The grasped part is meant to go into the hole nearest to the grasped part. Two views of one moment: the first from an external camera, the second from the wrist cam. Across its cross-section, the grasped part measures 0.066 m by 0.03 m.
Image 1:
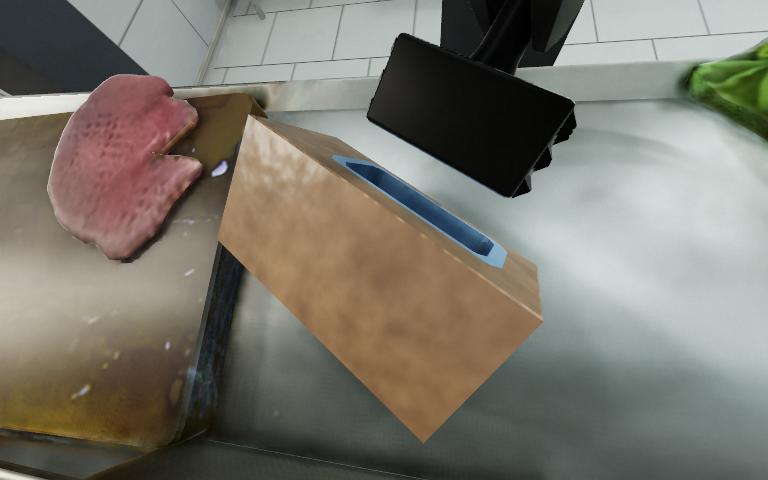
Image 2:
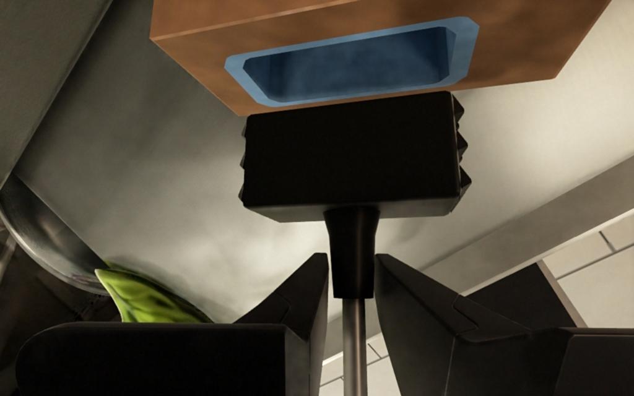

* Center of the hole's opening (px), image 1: [419, 203]
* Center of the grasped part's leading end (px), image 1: [441, 159]
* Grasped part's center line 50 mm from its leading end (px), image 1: [524, 9]
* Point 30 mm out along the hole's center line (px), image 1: [459, 134]
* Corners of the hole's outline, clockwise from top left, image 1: [339, 160], [377, 166], [495, 243], [485, 259]
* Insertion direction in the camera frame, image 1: [-0.45, 0.80, 0.39]
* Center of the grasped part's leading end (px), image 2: [349, 122]
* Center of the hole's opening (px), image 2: [347, 71]
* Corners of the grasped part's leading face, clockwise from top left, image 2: [242, 113], [455, 86], [444, 130], [277, 147]
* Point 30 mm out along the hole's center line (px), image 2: [348, 155]
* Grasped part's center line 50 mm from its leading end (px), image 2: [353, 280]
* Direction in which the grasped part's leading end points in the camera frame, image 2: [0.00, -0.97, 0.22]
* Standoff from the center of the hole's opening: 19.3 mm
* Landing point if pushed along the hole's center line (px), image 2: [348, 68]
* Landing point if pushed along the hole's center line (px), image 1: [416, 202]
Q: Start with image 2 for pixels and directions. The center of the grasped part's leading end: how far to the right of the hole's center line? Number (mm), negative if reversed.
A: 0.6
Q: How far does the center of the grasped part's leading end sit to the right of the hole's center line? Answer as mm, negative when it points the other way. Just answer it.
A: 0.6
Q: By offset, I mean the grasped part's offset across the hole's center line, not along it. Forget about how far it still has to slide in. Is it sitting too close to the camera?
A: Yes
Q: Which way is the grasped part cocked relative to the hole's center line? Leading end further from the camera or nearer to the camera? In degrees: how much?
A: Further, 1°
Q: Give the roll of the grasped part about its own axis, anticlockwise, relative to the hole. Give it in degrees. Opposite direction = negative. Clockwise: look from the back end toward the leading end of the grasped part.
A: -1
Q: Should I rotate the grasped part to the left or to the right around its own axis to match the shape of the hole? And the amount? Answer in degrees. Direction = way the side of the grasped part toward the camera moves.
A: Left, 1°
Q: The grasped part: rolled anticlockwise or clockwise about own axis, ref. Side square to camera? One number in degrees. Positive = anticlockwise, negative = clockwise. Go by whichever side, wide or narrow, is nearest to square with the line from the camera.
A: 9
